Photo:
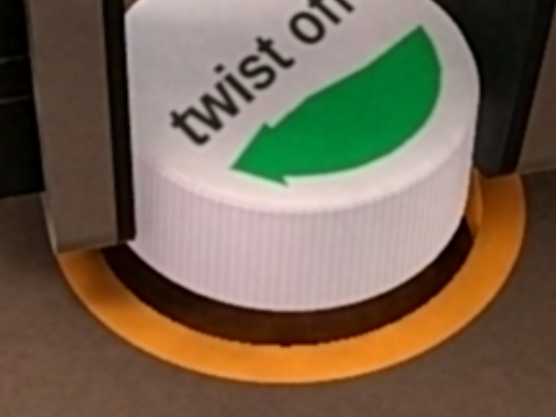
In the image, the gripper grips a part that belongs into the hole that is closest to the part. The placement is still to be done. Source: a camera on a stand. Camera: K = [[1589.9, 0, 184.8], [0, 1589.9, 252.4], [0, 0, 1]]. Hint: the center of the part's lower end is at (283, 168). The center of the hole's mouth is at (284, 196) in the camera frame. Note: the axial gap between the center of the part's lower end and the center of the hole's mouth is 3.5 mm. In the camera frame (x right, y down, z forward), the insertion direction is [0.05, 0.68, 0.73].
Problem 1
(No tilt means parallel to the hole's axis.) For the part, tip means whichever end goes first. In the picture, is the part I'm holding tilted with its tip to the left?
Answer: Yes

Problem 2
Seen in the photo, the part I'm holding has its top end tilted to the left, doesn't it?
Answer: No

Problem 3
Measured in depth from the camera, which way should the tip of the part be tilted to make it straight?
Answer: Toward the camera

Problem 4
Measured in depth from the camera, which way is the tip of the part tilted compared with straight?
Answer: Away from the camera

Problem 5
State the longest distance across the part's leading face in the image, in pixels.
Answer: 367 px

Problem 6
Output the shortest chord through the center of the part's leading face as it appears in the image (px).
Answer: 265 px

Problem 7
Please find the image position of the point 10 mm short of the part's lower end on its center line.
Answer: (288, 87)

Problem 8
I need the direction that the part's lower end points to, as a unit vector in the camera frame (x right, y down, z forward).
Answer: [0.00, 0.65, 0.76]

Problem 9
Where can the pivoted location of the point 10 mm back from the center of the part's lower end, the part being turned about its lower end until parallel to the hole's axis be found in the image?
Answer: (282, 84)

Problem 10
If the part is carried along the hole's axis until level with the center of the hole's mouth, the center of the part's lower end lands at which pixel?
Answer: (283, 196)

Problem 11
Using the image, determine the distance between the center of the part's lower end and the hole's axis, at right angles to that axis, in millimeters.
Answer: 0.1 mm
